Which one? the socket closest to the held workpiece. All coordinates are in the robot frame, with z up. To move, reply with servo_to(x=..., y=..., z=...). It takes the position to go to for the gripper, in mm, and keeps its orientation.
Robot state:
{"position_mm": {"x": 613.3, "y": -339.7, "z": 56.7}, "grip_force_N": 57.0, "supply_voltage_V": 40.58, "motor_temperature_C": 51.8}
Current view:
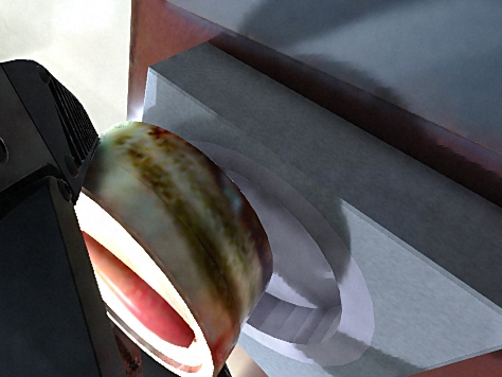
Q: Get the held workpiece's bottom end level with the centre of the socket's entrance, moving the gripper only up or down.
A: servo_to(x=613.3, y=-339.7, z=44.5)

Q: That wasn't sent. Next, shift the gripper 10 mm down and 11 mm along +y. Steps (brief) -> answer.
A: Now at {"x": 613.3, "y": -339.7, "z": 56.7}
Move by {"x": 0.0, "y": 11.0, "z": -10.0}
x: 613.3 + 0.0 = 613.3
y: -339.7 + 11.0 = -328.7
z: 56.7 - 10.0 = 46.7
=> servo_to(x=613.3, y=-328.7, z=46.7)
